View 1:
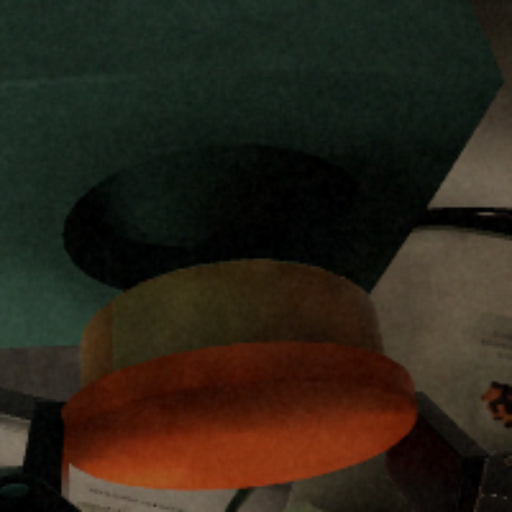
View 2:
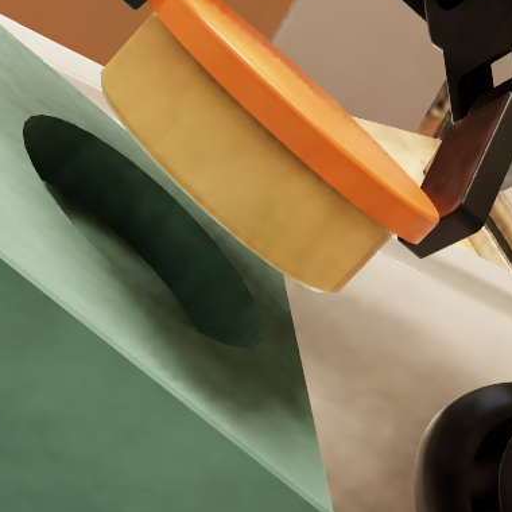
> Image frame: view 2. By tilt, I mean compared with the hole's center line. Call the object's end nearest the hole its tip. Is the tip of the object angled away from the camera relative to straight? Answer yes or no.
no
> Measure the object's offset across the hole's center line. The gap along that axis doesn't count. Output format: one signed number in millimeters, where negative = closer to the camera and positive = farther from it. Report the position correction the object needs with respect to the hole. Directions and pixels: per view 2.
9
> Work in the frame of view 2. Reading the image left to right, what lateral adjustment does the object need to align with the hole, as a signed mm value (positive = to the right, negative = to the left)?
-4 mm
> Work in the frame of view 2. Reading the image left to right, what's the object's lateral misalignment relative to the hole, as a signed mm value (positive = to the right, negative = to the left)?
+4 mm
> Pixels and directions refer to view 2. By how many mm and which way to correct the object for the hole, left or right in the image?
4 mm left
